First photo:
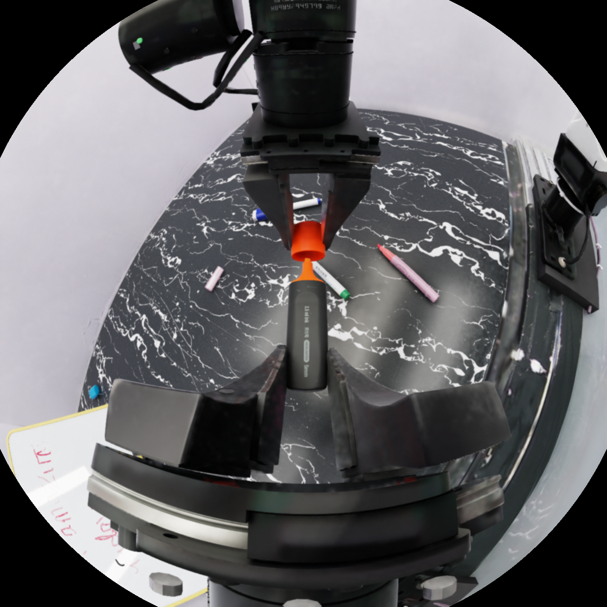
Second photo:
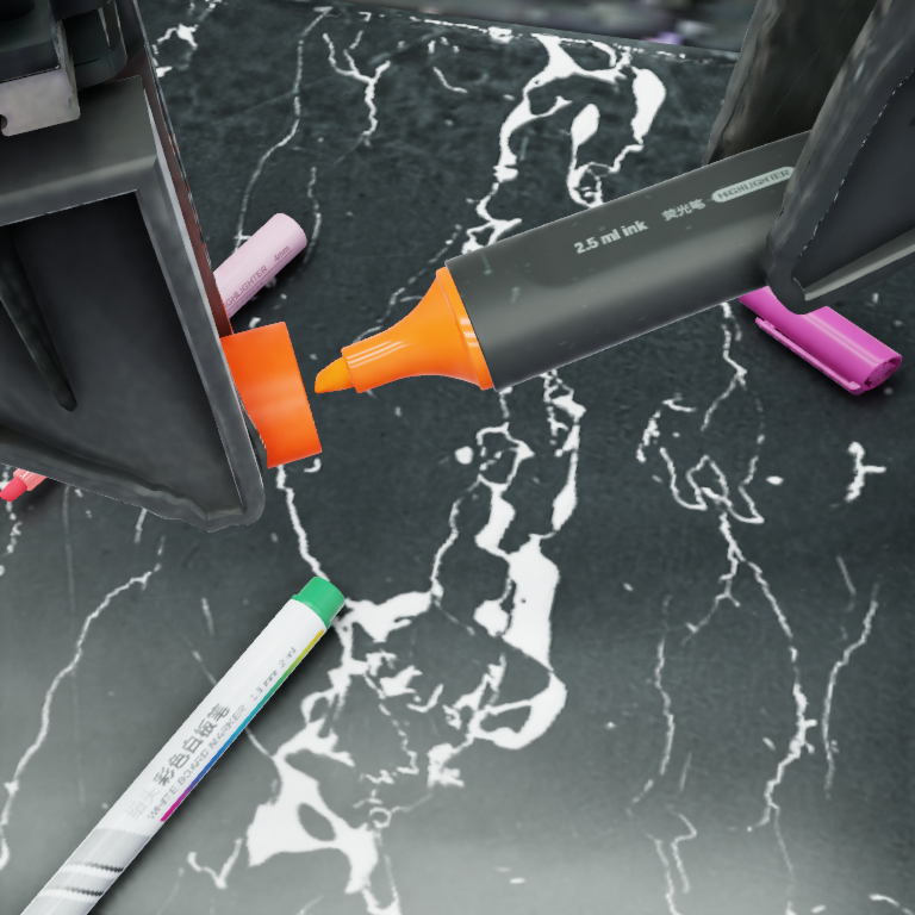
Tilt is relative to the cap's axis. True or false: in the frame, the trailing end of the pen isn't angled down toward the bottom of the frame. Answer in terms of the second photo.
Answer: True
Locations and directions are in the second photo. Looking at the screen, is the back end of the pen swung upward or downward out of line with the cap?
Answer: upward
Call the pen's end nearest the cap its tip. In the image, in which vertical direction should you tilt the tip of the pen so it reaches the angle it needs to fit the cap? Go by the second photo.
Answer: Up
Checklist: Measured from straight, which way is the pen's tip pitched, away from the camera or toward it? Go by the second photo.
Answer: The tip is pitched 5° away from the camera.
